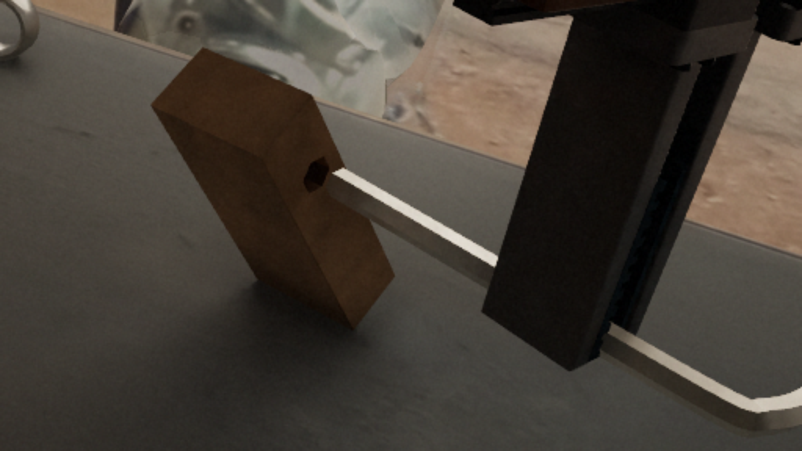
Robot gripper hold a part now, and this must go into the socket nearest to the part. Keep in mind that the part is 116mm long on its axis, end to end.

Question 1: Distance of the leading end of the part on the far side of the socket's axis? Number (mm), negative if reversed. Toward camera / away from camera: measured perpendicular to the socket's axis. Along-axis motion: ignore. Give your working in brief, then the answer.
Leading end at (336, 182), socket at (316, 174)
Gap along the axis ≈ 5.7 mm
Pushed straight in, it lands at (318, 173)
Its miss has a component of 0.7 px to the far side
Scale that way ≈ 2.43 px/mm
Offset = 0.7 / 2.43 = 0.3 mm
So: +0.3
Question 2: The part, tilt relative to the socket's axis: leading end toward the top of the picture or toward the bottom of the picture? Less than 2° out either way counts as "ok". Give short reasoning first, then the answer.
Leading end at (336, 182)
50 mm back along its center line: (505, 281)
If it were straight, that would be at (516, 266)
The difference has a component of 17.8 px toward the bottom of the picture
At about 4.75 px/mm, that's 17.8 / 4.75 = 3.7 mm
Its tail end leans asin(3.7 / 50) = 4° that way, so its leading end points toward the top of the picture
So: Up
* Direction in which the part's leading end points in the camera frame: [-0.73, -0.43, 0.52]
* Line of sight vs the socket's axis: 56°
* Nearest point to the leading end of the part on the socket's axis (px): (335, 183)
